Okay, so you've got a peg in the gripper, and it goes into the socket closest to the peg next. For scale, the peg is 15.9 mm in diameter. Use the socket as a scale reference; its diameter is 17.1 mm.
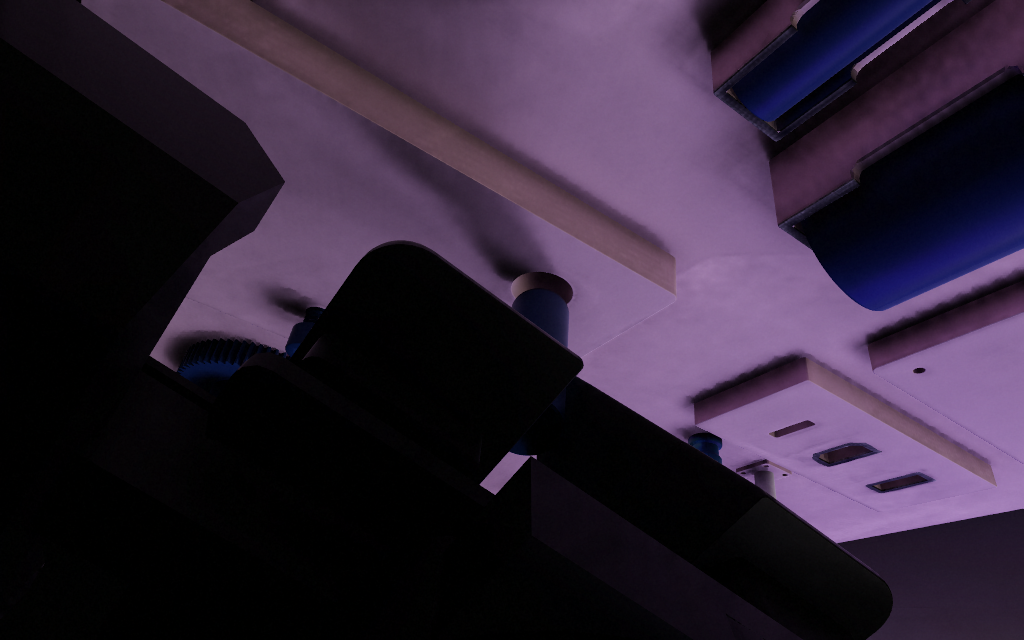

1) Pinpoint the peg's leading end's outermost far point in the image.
(536, 338)
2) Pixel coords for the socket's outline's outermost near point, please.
(544, 272)
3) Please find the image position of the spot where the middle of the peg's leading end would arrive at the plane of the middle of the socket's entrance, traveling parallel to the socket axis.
(543, 287)
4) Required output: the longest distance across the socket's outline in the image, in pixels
61 px
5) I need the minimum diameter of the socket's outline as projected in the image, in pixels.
37 px
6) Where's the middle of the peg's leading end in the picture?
(539, 313)
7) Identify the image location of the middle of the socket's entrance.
(541, 291)
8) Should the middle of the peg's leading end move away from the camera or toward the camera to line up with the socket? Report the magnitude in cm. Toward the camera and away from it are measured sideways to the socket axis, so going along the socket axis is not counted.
Away, 0.19 cm
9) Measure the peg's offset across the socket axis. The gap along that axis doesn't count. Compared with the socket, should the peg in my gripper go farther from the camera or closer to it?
It should go farther from the camera.
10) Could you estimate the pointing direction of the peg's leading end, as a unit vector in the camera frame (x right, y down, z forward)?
[0.10, -0.48, 0.87]
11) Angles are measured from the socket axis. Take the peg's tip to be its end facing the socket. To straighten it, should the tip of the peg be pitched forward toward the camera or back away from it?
The tip should be pitched forward toward the camera.
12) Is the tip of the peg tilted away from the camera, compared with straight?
Yes
